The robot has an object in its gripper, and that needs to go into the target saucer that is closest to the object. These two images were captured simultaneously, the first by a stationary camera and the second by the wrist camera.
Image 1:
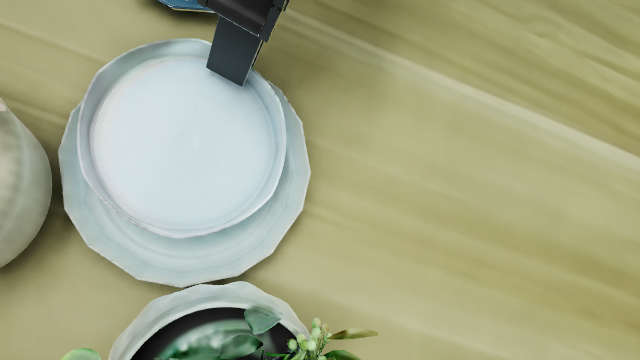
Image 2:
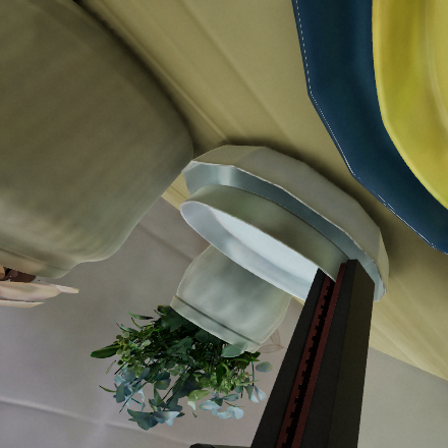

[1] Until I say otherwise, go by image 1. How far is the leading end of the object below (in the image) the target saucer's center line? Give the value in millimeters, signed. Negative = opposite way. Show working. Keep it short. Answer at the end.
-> Leading end at x=186, y=141, target saucer at x=191, y=162
Gap along the axis ≈ 1.6 mm
Pushed straight in, it lands at x=186, y=142
Its miss has a component of 19.8 px toward the top of the picture
Scale that way ≈ 1.72 px/mm
Offset = 19.8 / 1.72 = 11.5 mm
Answer: -11.5

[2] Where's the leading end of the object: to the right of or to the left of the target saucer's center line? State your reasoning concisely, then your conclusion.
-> Leading end at x=186, y=141, target saucer at x=191, y=162
Gap along the axis ≈ 1.6 mm
Pushed straight in, it lands at x=186, y=142
Its miss has a component of 5.9 px left
Scale that way ≈ 1.82 px/mm
Offset = 5.9 / 1.82 = 3.2 mm
Answer: Left
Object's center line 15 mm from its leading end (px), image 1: x=186, y=135
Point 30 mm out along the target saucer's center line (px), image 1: x=191, y=151
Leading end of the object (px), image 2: x=282, y=243
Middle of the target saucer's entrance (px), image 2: x=281, y=246
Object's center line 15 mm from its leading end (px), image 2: x=269, y=264
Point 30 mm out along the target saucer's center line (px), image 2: x=255, y=287
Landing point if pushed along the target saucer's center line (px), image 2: x=284, y=241
